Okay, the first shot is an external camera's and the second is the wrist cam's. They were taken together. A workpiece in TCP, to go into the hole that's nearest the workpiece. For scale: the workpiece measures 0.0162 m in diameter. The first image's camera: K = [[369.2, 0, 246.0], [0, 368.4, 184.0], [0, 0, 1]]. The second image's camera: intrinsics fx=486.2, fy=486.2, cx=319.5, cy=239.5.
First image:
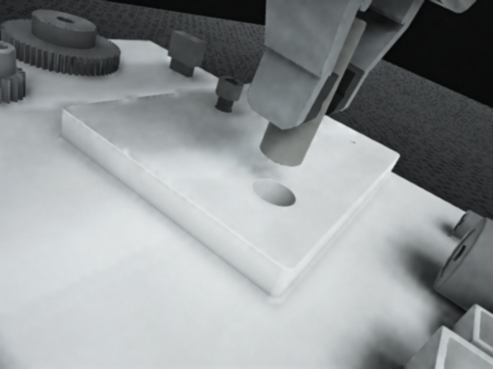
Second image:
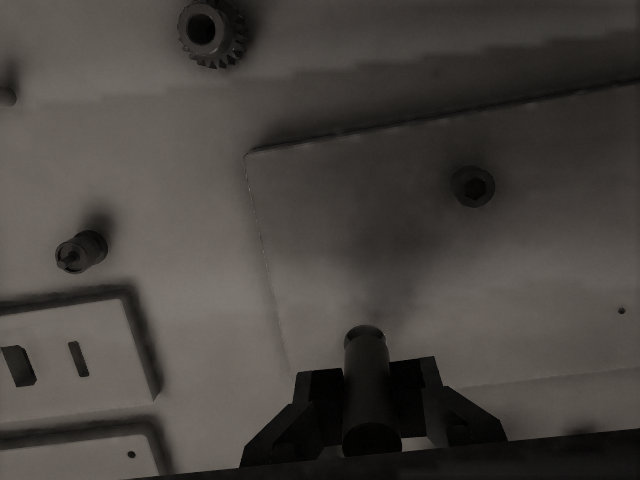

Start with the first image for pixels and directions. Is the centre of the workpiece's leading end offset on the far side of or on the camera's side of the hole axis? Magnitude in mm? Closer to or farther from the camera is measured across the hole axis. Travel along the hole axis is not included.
1.8 mm to the far side

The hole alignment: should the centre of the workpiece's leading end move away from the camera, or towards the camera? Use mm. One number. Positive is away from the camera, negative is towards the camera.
-1.8

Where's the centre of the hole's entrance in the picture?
(274, 191)

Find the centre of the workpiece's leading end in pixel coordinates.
(280, 154)

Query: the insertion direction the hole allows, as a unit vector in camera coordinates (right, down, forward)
[-0.31, 0.81, 0.50]

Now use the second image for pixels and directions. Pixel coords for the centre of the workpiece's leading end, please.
(366, 354)

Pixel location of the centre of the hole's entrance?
(365, 344)

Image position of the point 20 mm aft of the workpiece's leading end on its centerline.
(368, 386)

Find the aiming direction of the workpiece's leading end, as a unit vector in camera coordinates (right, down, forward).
[0.06, -0.30, 0.95]

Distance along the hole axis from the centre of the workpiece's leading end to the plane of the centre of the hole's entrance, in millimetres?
14.0 mm

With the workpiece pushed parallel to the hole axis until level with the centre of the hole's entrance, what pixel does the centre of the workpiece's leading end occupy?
(365, 335)

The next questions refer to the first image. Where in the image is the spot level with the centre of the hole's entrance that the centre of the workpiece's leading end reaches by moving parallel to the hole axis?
(267, 186)
